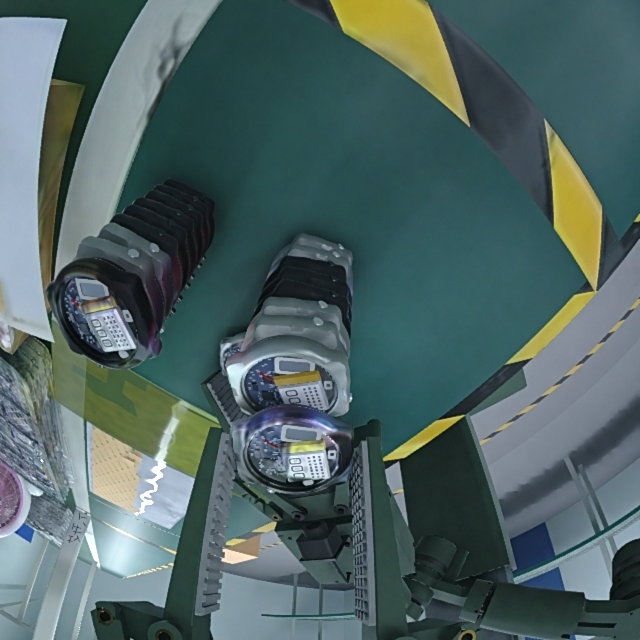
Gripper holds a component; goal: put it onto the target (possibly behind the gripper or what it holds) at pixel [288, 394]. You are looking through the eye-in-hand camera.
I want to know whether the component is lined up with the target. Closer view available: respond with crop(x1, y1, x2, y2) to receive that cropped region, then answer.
crop(200, 310, 400, 510)
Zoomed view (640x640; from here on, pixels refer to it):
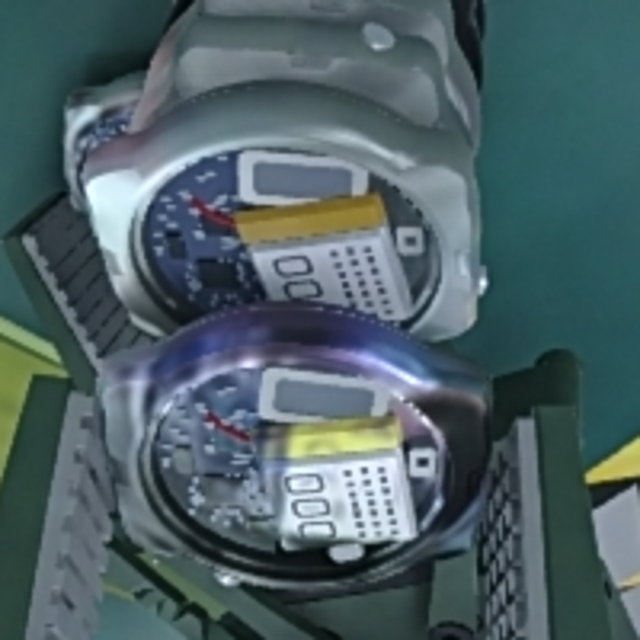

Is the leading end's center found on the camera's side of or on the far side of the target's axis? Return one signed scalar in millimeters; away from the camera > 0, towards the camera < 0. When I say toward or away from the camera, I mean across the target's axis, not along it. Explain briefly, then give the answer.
Leading end at (298, 432), target at (284, 269)
Gap along the axis ≈ 10.2 mm
Pushed straight on, it lands at (305, 369)
Its miss has a component of 96.6 px away from the camera
Scale that way ≈ 4.99 px/mm
Offset = 96.6 / 4.99 = 19.4 mm
Final answer: 19.4

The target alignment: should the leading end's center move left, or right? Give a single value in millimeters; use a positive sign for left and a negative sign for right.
4.0

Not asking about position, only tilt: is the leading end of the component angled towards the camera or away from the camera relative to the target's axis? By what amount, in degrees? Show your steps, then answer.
If it were straight, the component would be seen about 57° from end-on
It's seen about 43° from end-on
Its back end leans 57 - 43 = 14° towards the camera, so its leading end points away from the camera
Final answer: Away, 14 degrees

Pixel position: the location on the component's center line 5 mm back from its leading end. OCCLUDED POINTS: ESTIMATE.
(296, 459)

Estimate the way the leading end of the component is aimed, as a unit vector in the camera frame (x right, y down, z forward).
[-0.02, -0.34, 0.94]

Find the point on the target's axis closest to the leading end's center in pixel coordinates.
(275, 334)
